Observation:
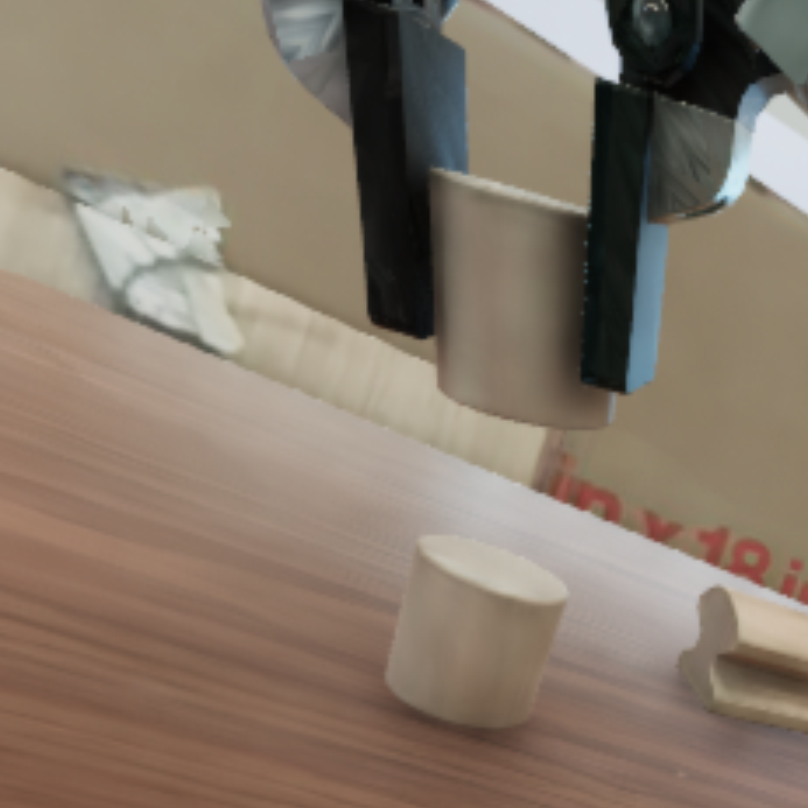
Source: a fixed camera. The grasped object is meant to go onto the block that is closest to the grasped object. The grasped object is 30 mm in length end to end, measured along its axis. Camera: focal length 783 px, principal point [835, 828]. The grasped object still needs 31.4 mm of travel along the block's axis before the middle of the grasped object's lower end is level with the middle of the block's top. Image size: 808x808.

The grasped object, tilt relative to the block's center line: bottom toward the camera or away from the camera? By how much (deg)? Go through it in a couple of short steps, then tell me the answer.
If it were straight, the grasped object would be seen about 83° from end-on
It's seen about 78° from end-on
Its top leans 83 - 78 = 5° toward the camera, so its bottom points away from the camera
Final answer: Away, 5°

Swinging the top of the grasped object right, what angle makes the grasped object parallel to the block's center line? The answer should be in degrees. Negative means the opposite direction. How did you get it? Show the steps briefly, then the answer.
Bottom at [528, 405]
30 mm back along its center line: [531, 194]
If it were straight, that would be at [577, 215]
The difference has a component of 51.0 px left
At about 7.44 px/mm, that's 51.0 / 7.44 = 6.9 mm
Its top leans asin(6.9 / 30) = 13° that way, so its bottom points right
Final answer: 13

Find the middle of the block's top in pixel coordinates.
[496, 566]

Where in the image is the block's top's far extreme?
[501, 547]

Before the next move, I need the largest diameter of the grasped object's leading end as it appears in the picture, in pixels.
178 px

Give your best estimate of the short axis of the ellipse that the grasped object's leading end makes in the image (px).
37 px

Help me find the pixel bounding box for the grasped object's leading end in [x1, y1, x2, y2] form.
[437, 380, 612, 431]

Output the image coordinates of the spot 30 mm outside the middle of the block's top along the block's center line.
[536, 413]

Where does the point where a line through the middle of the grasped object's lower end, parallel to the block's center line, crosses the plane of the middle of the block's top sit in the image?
[485, 571]
